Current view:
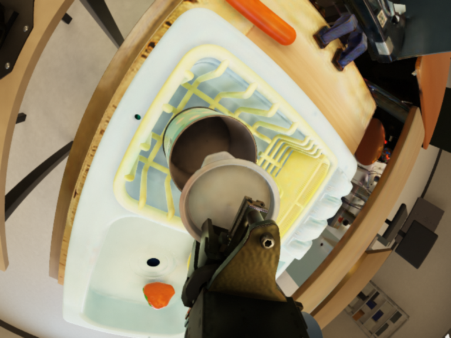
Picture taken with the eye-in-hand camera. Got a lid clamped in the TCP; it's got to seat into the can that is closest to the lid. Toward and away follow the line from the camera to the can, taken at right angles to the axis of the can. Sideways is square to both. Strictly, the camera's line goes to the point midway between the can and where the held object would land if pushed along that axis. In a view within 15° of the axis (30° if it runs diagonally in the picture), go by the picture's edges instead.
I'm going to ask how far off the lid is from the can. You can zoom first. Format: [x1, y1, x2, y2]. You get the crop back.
[100, 130, 300, 330]
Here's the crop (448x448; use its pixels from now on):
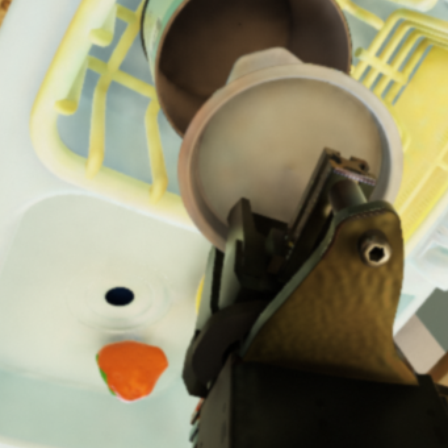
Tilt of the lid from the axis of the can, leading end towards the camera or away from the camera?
away
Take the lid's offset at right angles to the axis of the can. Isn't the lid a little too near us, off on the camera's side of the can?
No
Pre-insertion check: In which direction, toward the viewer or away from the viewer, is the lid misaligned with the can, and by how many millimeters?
Away from the viewer, 24.2 mm
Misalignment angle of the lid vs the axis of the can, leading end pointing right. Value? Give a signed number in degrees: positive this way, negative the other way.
8.8
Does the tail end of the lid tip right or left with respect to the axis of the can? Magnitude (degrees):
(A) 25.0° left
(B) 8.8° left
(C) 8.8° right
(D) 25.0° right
B
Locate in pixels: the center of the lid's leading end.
(289, 163)
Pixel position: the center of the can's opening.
(259, 69)
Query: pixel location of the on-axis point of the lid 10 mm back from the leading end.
(293, 178)
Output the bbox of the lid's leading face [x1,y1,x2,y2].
[193, 68, 382, 243]
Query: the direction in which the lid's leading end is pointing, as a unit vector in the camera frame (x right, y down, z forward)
[-0.07, -0.26, 0.96]
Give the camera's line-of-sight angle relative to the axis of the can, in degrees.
26.5
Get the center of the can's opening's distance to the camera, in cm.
13.6 cm
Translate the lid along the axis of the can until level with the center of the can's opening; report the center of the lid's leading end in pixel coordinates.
(274, 141)
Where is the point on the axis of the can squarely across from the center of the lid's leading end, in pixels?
(275, 86)
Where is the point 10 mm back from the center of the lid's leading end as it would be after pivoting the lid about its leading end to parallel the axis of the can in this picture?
(302, 181)
